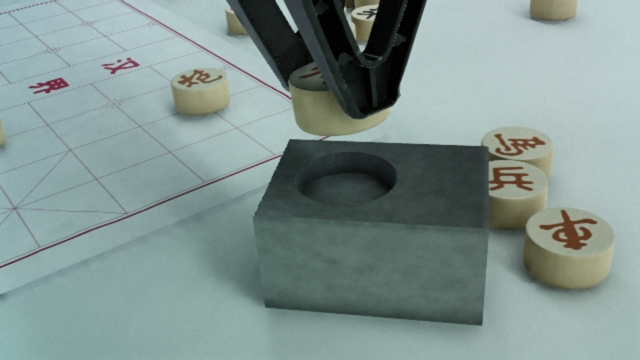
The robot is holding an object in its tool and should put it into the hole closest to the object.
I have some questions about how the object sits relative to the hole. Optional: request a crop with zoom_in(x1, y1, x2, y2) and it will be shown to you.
zoom_in(210, 60, 430, 280)
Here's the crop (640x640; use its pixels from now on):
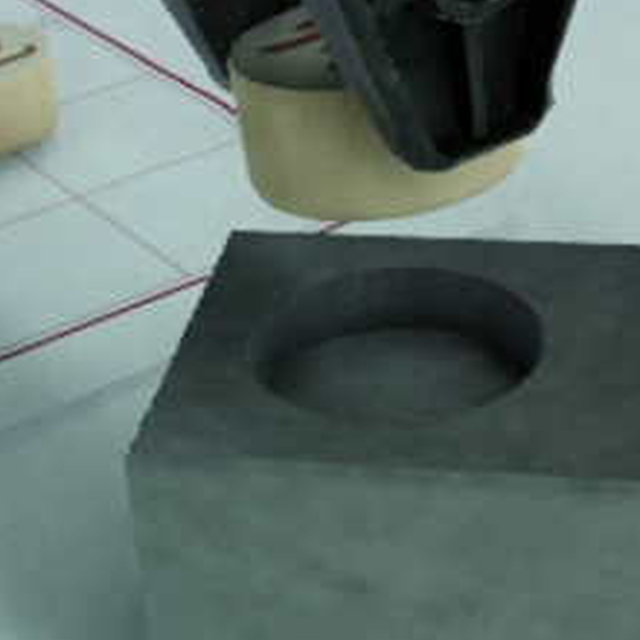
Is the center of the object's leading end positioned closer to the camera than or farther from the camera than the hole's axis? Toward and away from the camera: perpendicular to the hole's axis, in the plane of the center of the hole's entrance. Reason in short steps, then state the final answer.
Leading end at (388, 164), hole at (395, 340)
Gap along the axis ≈ 23.9 mm
Pushed straight in, it lands at (400, 391)
Its miss has a component of 51.0 px closer to the camera
Scale that way ≈ 5.55 px/mm
Offset = 51.0 / 5.55 = 9.2 mm
Final answer: Closer
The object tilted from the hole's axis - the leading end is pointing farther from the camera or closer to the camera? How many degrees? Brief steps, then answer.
Leading end at (388, 164)
10 mm back along its center line: (373, 58)
If it were straight, that would be at (383, 60)
The difference has a component of 2.4 px farther from the camera
At about 4.77 px/mm, that's 2.4 / 4.77 = 0.5 mm
Its tail end leans asin(0.5 / 10) = 3° that way, so its leading end points closer to the camera
Final answer: 3 degrees closer
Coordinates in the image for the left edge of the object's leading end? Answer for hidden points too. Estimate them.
(250, 183)
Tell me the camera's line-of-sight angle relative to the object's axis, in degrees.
66
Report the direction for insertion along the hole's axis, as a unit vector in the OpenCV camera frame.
[0.06, 0.85, 0.52]
